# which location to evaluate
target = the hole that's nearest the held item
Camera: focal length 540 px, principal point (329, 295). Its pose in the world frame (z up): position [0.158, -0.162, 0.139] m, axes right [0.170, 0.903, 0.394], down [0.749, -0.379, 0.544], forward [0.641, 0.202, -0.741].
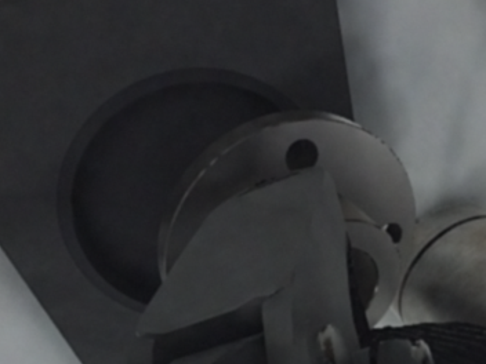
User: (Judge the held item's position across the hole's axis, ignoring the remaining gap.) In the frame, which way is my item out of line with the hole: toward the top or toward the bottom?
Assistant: top
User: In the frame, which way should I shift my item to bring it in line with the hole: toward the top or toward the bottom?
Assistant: bottom
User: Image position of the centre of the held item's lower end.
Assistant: (290, 242)
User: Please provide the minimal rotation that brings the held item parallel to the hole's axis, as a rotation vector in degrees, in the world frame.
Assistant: [3, 1, 0]
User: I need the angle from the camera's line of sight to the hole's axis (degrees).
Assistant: 28
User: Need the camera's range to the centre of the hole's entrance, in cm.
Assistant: 14.1 cm
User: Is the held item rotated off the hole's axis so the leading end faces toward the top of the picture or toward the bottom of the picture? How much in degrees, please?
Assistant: 1° down
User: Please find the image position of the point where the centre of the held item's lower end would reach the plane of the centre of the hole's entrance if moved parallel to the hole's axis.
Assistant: (255, 192)
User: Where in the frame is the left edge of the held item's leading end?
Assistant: (159, 273)
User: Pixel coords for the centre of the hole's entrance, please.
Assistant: (207, 210)
